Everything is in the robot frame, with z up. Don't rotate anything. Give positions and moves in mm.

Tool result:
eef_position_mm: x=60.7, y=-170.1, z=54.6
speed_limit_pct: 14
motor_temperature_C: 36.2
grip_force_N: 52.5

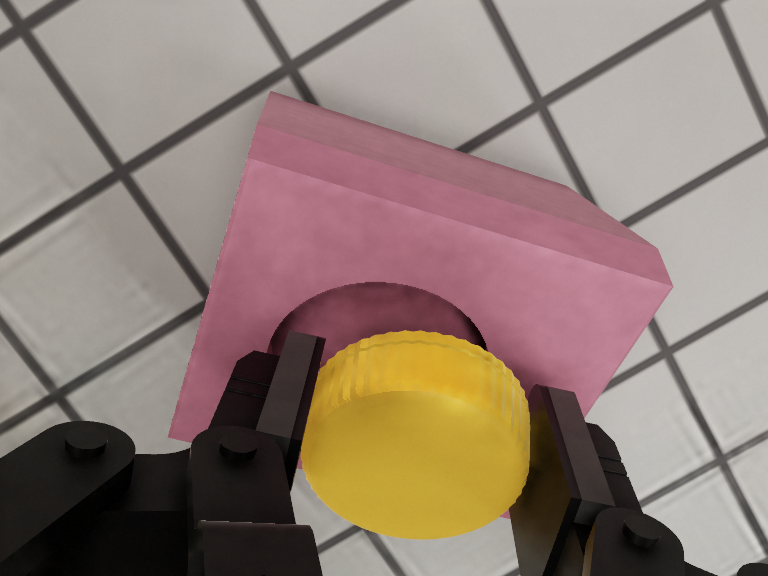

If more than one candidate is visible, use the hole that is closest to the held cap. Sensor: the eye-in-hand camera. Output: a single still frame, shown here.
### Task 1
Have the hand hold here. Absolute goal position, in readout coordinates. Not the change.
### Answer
x=60.7, y=-170.1, z=54.6
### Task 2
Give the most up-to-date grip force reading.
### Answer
52.5 N
